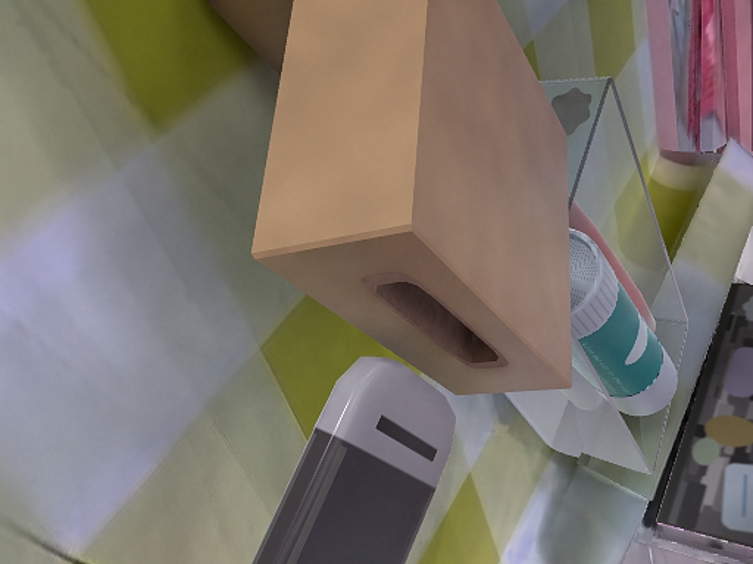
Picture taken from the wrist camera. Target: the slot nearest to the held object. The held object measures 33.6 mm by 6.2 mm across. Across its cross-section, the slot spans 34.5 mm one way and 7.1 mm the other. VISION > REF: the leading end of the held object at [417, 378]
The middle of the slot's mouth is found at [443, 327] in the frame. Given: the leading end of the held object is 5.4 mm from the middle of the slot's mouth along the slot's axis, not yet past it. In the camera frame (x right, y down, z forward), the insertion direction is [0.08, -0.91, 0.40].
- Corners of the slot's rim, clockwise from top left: [366, 286], [413, 279], [505, 360], [465, 363]
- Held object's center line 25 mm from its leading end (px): [352, 527]
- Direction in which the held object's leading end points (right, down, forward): [0.41, -0.88, 0.24]
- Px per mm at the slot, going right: 6.6
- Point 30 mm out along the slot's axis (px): [432, 534]
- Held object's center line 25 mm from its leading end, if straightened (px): [406, 541]
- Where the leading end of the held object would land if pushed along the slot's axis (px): [419, 347]
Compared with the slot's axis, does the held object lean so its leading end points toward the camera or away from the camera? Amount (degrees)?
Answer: Toward, 7°
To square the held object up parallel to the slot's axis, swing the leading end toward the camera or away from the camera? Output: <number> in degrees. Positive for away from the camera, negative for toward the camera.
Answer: 7
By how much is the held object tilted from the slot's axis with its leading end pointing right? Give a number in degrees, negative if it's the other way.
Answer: 20
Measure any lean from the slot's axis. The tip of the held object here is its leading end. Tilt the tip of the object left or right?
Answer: Left
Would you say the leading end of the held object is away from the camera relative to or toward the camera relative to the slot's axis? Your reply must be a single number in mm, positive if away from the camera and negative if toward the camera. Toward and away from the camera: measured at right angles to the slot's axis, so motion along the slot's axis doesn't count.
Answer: 9.8
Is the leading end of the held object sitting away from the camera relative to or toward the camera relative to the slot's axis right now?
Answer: Away
